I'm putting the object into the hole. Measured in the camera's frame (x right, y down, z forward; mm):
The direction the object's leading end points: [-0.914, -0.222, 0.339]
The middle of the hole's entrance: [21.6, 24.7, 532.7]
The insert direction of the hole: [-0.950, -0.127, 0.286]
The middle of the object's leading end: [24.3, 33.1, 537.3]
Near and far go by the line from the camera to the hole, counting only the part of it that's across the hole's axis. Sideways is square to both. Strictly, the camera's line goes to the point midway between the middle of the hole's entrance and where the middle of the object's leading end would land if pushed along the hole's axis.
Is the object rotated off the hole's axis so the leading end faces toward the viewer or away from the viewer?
away
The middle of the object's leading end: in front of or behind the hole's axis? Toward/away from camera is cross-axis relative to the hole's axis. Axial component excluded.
behind
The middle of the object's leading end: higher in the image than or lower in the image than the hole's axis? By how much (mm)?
7.7 mm lower
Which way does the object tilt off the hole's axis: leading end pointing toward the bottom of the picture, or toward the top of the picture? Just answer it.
up
